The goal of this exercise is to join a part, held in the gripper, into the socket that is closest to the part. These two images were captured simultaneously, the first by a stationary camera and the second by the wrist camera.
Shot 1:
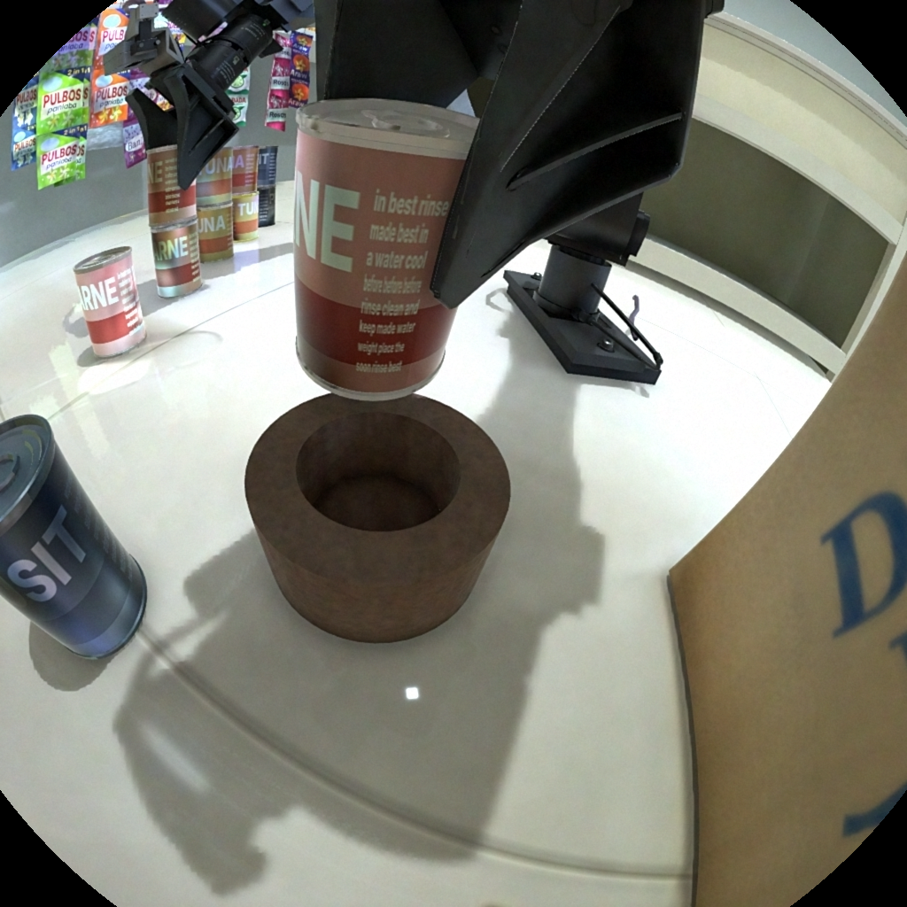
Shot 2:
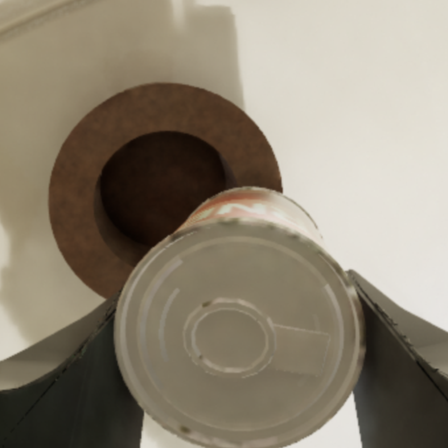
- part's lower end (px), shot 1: [370, 343]
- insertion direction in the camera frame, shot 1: [-0.17, 0.72, 0.67]
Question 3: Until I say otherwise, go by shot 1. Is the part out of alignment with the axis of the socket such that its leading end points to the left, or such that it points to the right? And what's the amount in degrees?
left, 2 degrees
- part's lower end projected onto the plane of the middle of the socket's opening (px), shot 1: [367, 407]
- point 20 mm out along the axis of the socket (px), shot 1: [381, 416]
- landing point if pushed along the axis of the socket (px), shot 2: [236, 239]
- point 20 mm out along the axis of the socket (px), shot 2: [169, 218]
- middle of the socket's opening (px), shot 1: [378, 463]
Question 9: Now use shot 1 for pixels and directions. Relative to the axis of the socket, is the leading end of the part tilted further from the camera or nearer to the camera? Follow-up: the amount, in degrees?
further, 15 degrees
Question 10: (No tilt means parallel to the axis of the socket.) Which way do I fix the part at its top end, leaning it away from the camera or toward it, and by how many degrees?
Away from the camera, 15°
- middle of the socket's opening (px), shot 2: [166, 204]
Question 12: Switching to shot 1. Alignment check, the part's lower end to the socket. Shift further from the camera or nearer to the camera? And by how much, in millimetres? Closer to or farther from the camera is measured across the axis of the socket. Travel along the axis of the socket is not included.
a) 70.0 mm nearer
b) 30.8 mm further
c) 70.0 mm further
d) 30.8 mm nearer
d
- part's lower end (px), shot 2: [250, 263]
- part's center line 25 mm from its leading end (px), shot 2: [248, 280]
